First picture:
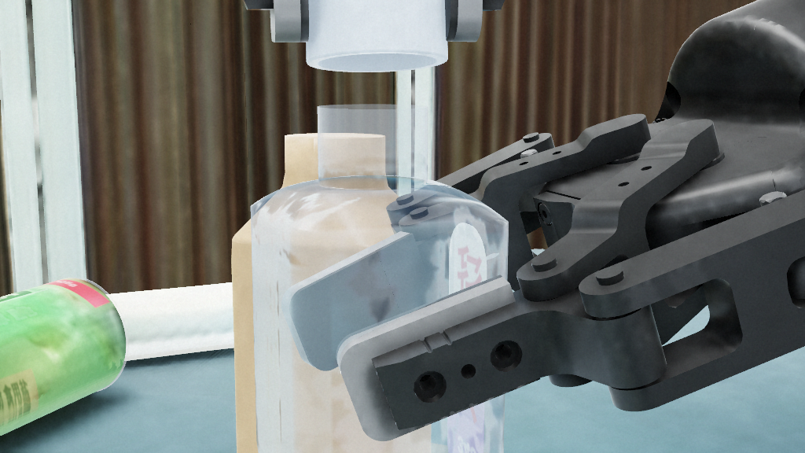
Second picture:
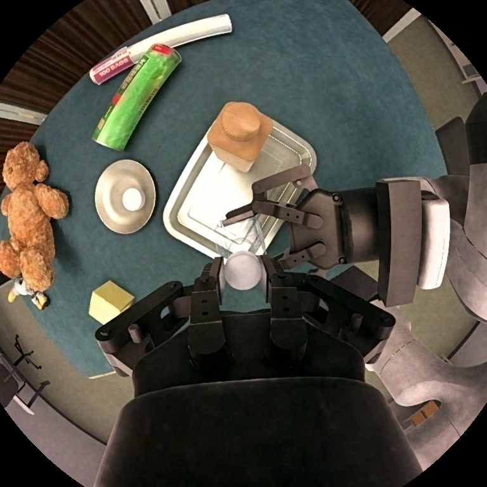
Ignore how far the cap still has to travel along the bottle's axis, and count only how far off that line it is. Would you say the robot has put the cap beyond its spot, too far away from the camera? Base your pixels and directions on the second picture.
Yes
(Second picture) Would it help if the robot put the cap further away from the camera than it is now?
No
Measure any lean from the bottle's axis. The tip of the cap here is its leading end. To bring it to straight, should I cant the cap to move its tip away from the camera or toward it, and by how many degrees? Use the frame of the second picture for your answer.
Tip toward the camera, 8°
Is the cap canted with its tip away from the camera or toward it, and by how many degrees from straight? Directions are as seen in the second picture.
Tip away from the camera, 8°
